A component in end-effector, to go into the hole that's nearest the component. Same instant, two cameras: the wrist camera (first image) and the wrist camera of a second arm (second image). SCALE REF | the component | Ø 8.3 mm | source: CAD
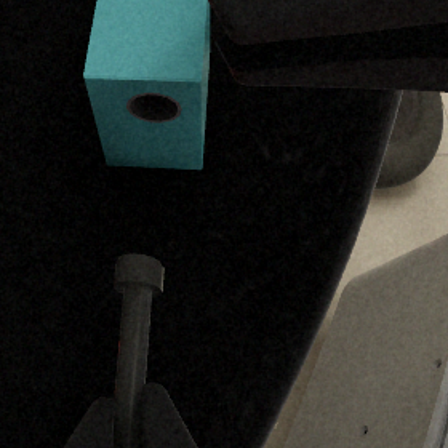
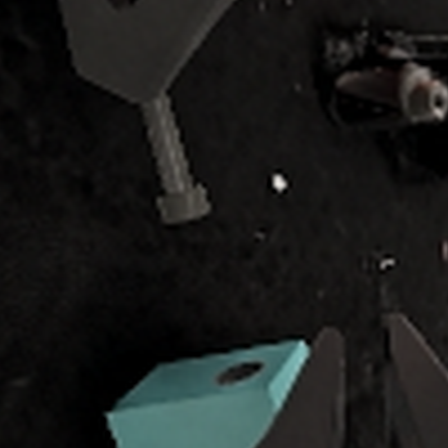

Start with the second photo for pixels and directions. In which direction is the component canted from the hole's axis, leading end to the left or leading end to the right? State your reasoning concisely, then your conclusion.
Leading end at (188, 219)
20 mm back along its center line: (156, 109)
If it were straight, that would be at (152, 110)
The difference has a component of 4.3 px to the right
At about 5.86 px/mm, that's 4.3 / 5.86 = 0.7 mm
Its tail end leans asin(0.7 / 20) = 2° that way, so its leading end points to the left
Answer: Left
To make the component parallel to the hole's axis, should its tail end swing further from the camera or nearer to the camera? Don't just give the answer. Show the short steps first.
If it were straight, the component would be seen about 84° from end-on
It's seen about 82° from end-on
Its tail end leans 84 - 82 = 2° nearer to the camera, so its leading end points further from the camera
Answer: Further
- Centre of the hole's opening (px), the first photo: (153, 108)
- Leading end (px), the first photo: (140, 261)
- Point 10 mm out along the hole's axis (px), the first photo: (148, 154)
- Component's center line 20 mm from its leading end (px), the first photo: (129, 376)
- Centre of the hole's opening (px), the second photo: (239, 372)
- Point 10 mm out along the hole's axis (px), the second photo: (223, 323)
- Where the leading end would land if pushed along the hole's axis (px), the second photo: (238, 373)
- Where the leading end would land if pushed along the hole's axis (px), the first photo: (156, 108)
